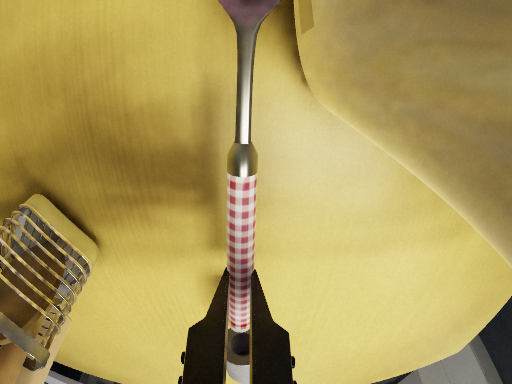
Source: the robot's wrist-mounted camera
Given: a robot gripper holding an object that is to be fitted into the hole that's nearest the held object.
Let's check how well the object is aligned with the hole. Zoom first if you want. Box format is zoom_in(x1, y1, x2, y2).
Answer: zoom_in(190, 254, 320, 384)
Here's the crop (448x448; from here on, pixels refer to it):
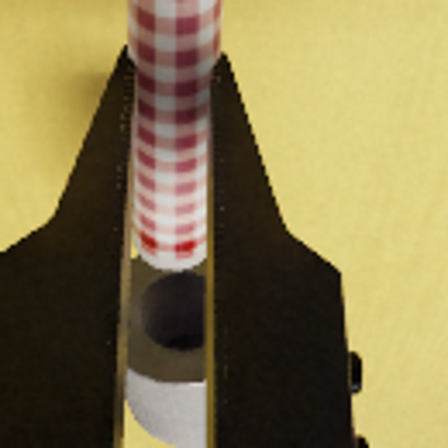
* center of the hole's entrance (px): (183,310)
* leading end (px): (173,240)
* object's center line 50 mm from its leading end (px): (174,48)
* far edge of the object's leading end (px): (168,208)
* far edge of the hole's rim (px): (177,272)
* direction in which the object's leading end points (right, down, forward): [-0.05, 0.87, 0.49]
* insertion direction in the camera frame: [0.03, 0.87, 0.49]
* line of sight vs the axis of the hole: 26 degrees
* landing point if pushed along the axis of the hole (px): (182,297)
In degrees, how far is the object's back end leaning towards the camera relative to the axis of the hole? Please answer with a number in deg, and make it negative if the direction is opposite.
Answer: 1
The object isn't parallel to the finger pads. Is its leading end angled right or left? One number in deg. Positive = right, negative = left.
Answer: 1
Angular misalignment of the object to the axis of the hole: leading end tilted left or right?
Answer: left
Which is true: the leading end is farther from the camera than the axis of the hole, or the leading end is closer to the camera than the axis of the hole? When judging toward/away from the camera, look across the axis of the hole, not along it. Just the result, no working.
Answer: farther
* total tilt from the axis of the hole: 4 degrees
